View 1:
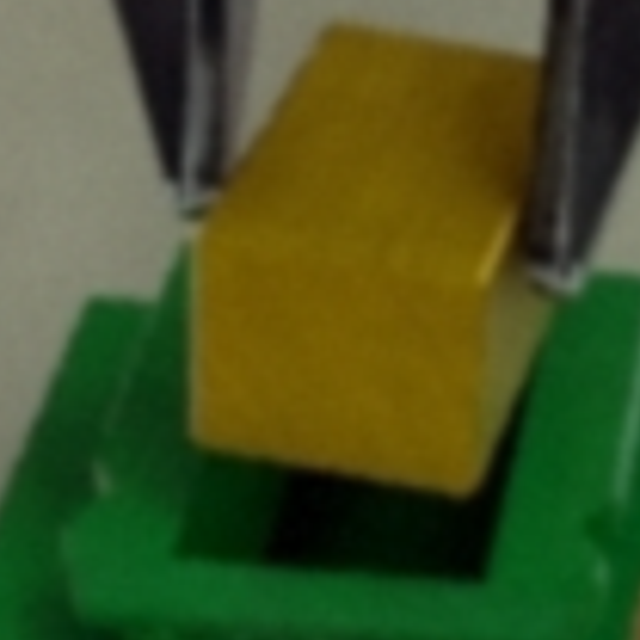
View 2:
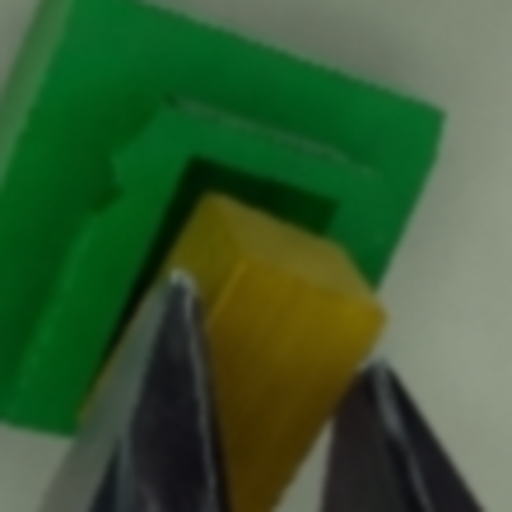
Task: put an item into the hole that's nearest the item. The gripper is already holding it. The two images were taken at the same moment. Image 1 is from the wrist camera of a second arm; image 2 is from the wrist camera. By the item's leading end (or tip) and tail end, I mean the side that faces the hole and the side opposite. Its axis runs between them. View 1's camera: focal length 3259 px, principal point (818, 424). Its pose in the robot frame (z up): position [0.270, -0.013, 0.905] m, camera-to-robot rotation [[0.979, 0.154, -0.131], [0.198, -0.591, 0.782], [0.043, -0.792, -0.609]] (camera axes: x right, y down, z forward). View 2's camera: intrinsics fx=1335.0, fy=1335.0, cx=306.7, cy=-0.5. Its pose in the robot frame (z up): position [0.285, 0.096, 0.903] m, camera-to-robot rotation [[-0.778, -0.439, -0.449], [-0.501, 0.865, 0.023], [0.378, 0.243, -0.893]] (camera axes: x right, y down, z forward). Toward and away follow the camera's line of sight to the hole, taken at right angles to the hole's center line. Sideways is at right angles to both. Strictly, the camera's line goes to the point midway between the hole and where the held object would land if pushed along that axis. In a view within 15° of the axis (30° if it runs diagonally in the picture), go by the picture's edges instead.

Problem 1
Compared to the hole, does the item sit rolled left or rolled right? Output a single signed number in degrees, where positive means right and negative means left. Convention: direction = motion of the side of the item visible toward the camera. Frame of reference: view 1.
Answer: -5.0
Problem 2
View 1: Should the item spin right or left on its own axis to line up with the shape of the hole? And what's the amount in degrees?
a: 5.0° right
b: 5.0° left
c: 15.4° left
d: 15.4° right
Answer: a
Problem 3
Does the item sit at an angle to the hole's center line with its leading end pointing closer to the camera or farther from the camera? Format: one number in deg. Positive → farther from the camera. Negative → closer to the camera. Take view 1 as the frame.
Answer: -3.1
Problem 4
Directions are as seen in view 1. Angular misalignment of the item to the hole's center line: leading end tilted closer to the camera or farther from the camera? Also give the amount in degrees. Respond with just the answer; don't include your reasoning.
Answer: closer, 3.1°
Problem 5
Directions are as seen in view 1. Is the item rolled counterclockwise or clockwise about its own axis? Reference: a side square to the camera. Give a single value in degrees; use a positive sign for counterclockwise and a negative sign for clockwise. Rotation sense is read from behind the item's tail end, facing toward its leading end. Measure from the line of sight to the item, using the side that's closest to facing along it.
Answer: -13.3
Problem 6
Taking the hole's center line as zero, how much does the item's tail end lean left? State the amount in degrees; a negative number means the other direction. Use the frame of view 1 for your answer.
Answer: -4.7
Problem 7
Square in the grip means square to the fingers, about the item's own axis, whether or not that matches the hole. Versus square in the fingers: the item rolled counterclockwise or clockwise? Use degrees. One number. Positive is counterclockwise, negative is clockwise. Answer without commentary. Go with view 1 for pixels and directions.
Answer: -7.7
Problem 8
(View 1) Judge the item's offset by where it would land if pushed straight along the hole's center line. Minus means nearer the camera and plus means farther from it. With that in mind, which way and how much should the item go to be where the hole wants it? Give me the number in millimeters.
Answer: -1.2 mm
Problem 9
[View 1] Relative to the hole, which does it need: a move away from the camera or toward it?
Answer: toward
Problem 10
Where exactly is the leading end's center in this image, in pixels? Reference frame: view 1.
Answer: (391, 354)
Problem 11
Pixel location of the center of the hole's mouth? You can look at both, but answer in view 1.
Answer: (371, 420)
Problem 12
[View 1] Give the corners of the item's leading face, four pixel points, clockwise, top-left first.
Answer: (319, 220), (575, 267), (473, 505), (185, 452)
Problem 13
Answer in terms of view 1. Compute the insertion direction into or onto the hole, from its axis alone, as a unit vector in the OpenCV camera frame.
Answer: [-0.04, 0.79, 0.61]
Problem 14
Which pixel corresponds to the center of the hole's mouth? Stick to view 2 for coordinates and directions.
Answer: (213, 302)
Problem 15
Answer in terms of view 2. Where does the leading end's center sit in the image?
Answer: (210, 331)
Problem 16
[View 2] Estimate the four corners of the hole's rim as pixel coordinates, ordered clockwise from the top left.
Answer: (189, 151), (342, 199), (234, 443), (77, 410)
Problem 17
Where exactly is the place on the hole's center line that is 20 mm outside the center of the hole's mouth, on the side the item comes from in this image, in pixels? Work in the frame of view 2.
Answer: (286, 407)
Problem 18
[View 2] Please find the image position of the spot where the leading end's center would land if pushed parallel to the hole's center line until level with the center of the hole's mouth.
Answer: (198, 313)
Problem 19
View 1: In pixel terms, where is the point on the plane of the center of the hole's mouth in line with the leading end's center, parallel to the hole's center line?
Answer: (393, 407)
